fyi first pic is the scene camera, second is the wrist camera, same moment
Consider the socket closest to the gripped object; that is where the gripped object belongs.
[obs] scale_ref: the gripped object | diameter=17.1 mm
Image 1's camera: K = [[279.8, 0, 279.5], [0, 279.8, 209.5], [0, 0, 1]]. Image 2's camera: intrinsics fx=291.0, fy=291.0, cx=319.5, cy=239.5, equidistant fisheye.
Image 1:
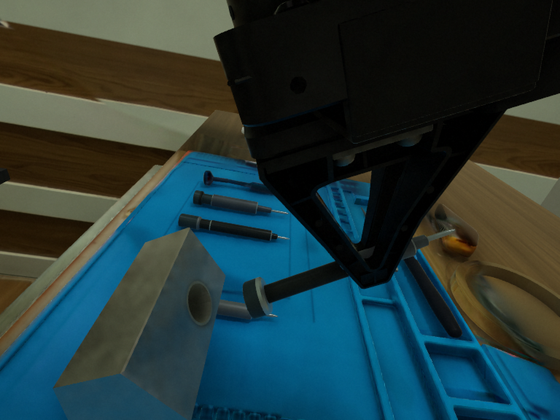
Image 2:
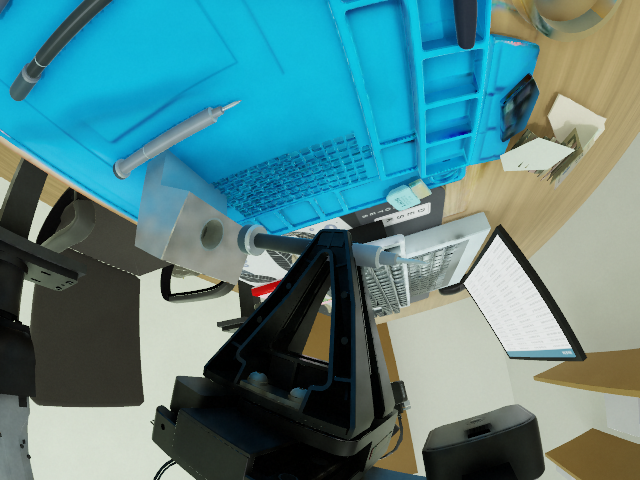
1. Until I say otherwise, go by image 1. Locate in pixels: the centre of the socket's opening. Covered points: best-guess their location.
(200, 302)
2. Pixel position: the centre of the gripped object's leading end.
(248, 300)
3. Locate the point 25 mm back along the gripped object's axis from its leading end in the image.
(299, 283)
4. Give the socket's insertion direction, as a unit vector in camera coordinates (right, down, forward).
[-0.92, 0.31, 0.23]
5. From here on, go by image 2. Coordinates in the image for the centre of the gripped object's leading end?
(247, 238)
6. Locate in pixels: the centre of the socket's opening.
(212, 234)
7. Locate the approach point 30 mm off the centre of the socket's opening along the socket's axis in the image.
(250, 247)
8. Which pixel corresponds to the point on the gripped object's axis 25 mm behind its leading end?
(281, 243)
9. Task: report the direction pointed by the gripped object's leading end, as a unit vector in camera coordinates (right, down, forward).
[-0.85, -0.10, 0.51]
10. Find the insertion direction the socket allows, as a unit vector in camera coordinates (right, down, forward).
[-0.89, -0.24, 0.38]
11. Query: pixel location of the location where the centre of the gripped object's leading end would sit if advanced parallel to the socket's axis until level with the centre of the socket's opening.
(217, 229)
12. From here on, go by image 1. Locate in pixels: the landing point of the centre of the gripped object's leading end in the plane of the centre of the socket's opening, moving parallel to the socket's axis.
(203, 312)
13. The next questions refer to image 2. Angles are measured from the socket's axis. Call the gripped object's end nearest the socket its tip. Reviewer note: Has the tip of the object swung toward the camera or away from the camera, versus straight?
The tip has swung 9° away from the camera.
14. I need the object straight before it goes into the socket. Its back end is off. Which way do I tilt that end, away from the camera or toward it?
Away from the camera.
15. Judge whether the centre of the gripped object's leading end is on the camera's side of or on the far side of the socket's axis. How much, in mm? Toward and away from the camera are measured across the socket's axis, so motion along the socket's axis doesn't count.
3.1 mm to the far side
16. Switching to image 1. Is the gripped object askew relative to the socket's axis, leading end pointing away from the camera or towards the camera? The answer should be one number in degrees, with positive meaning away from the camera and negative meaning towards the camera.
-10
